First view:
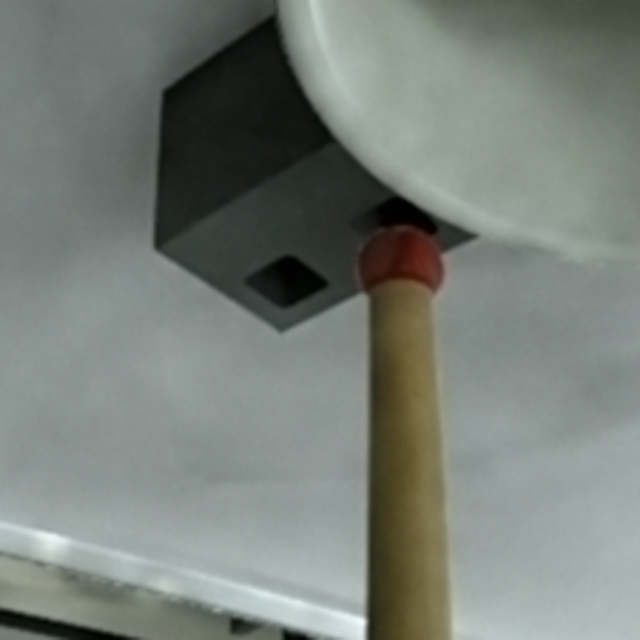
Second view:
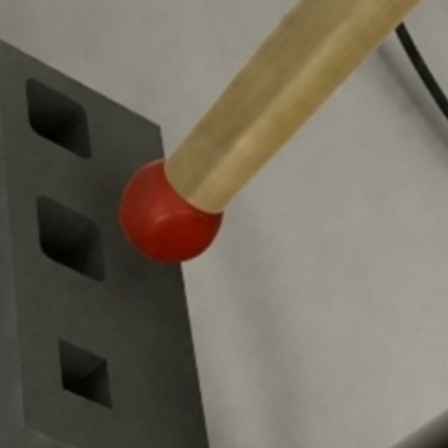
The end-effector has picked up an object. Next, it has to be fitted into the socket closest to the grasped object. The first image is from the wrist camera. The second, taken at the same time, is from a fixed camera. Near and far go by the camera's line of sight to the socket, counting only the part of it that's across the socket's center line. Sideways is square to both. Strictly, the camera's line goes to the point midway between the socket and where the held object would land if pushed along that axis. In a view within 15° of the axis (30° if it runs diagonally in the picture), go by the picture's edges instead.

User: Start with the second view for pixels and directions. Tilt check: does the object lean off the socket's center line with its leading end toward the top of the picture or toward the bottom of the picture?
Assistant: down

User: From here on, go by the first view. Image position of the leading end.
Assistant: [399, 238]

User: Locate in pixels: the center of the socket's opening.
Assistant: [393, 226]

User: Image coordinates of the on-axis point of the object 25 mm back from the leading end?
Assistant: [404, 362]

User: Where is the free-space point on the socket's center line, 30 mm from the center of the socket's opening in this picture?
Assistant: [405, 354]

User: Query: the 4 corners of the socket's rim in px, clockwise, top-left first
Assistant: [344, 222], [401, 192], [442, 230], [386, 257]

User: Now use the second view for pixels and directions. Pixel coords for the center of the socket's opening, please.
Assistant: [70, 238]

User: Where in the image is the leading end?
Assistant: [146, 240]

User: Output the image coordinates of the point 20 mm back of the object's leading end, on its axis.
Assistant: [226, 149]

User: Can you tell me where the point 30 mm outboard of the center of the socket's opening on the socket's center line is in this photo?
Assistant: [203, 123]

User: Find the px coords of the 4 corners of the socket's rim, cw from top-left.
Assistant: [35, 191], [99, 222], [106, 285], [40, 254]

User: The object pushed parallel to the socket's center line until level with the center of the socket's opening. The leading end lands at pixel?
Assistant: [103, 275]

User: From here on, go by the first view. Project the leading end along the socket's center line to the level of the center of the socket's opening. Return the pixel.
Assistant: [395, 198]
